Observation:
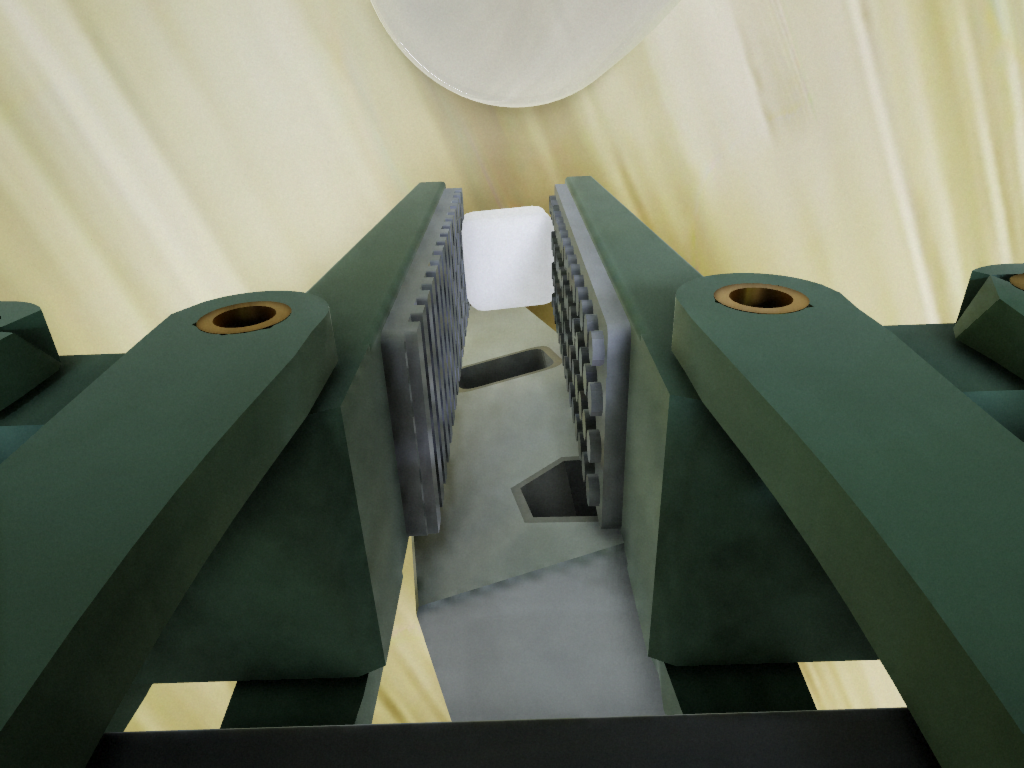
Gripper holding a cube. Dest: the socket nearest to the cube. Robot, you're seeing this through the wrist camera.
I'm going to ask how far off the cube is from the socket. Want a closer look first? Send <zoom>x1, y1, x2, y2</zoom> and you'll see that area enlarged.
<zoom>440, 180, 680, 420</zoom>
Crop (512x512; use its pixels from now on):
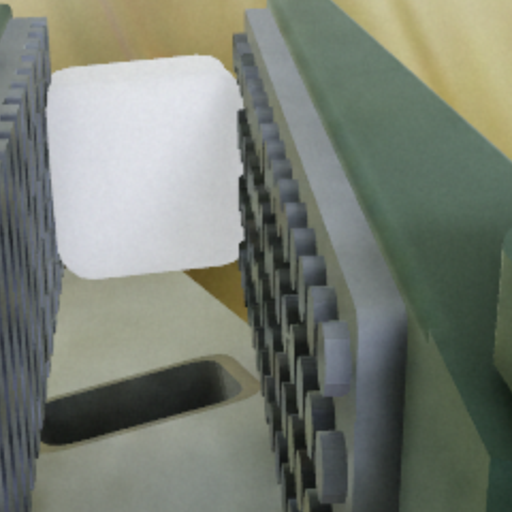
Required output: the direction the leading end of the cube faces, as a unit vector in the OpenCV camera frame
[0.08, 0.91, 0.41]
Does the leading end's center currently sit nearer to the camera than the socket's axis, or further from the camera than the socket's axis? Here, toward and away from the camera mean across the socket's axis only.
Nearer
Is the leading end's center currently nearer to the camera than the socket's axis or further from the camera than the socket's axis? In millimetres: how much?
Nearer, 2.0 mm
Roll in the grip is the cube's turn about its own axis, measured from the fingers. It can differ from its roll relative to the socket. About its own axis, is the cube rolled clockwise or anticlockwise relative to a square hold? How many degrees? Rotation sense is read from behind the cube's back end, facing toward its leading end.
Anticlockwise, 5.6 degrees
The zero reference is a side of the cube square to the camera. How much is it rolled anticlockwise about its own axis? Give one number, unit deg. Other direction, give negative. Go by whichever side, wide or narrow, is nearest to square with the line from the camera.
4.6
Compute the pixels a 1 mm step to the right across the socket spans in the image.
11.0
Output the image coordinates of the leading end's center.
(152, 258)
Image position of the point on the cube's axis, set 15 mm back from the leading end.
(138, 83)
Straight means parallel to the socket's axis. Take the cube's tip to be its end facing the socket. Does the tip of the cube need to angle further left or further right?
Further right
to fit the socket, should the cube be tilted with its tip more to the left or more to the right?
right
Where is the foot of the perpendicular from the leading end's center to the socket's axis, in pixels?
(100, 266)
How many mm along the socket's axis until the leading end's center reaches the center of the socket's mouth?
12.6 mm
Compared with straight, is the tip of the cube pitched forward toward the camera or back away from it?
The tip is pitched back away from the camera.
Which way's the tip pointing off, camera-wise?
Away from the camera.
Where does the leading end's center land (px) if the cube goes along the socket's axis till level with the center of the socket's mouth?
(184, 395)
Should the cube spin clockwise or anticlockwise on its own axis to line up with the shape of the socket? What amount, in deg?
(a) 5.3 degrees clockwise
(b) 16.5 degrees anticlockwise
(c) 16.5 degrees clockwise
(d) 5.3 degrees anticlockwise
d
